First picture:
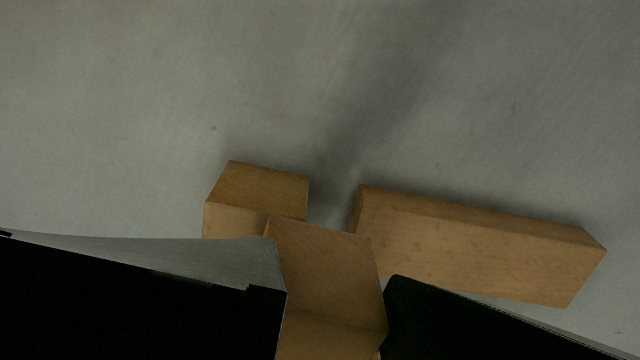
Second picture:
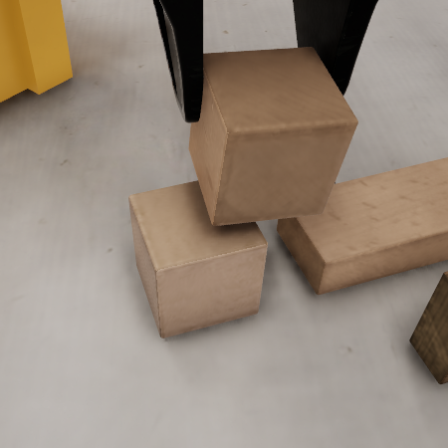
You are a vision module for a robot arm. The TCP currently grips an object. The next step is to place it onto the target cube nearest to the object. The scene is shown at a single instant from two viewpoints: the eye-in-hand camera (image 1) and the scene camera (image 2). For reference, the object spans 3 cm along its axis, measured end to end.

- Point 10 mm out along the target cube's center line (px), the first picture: [242, 273]
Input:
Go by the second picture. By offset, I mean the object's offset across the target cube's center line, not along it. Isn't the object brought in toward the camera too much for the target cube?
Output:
No
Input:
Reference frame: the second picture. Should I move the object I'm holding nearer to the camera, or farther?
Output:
I should move it nearer.
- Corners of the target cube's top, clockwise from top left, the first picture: [203, 200], [306, 221], [288, 294], [196, 278]
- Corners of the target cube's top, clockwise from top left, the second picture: [126, 193], [228, 171], [270, 243], [154, 271]
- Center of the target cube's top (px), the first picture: [249, 251]
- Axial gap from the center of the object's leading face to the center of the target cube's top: 4.7 mm
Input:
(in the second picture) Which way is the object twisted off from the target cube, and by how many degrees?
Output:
Clockwise, 5°
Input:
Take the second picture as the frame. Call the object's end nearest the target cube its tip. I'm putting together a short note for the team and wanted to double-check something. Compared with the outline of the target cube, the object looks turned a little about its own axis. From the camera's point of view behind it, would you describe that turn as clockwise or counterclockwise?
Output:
Clockwise
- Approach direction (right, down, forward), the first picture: [0.02, -0.46, 0.89]
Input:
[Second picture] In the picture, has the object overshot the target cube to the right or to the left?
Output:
It has overshot to the right.
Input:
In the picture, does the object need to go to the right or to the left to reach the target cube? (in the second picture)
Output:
It needs to go to the left.
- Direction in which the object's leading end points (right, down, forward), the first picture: [-0.02, -0.55, 0.83]
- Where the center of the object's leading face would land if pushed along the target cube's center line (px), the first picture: [307, 251]
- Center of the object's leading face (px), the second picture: [252, 180]
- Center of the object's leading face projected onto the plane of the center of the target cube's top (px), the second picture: [251, 193]
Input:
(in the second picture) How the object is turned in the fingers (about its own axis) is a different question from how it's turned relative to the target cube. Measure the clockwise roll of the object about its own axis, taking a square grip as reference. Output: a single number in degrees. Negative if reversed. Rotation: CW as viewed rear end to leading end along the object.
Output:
+1
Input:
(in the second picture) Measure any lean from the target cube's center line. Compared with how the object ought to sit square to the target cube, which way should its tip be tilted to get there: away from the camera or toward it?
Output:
Toward it
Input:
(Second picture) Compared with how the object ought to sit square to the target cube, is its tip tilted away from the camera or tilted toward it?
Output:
Away from the camera
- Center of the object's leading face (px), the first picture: [306, 261]
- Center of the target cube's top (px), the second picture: [194, 217]
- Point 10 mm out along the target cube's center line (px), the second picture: [194, 188]
